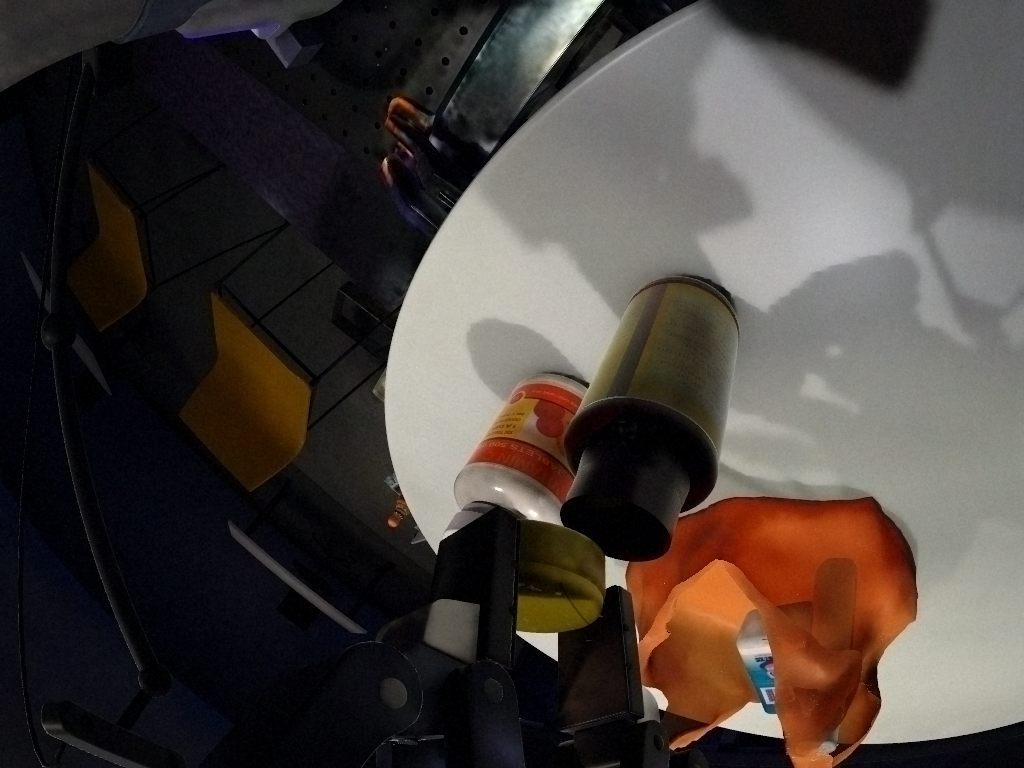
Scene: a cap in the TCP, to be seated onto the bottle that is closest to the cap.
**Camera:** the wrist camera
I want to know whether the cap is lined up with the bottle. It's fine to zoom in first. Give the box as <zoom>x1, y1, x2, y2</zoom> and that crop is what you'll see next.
<zoom>390, 320, 750, 680</zoom>
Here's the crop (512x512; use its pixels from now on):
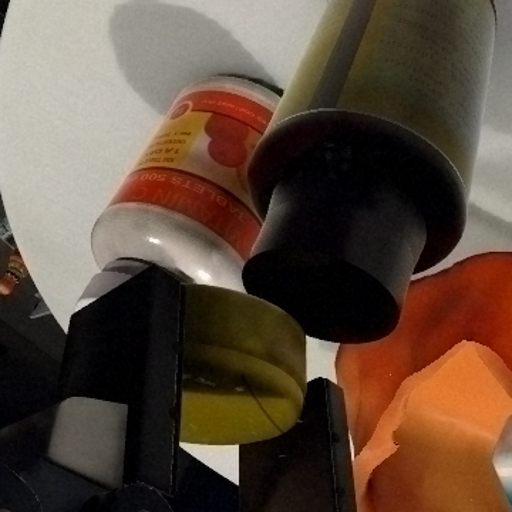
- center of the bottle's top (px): (318, 300)
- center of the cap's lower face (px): (199, 338)
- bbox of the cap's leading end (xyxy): [95, 282, 306, 381]
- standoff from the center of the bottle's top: 0.0169 m
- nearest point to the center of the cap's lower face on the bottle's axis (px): (289, 373)
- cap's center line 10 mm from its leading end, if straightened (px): (177, 382)
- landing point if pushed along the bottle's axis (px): (233, 269)

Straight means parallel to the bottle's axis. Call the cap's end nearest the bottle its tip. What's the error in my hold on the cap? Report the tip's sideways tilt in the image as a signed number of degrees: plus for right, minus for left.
-16°

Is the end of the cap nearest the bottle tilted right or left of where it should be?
left

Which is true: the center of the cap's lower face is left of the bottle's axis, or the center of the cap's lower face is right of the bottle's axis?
left

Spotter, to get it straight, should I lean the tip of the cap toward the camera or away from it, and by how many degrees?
Toward the camera, 3°

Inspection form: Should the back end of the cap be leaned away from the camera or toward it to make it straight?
The back end should be leaned 3° away from the camera.
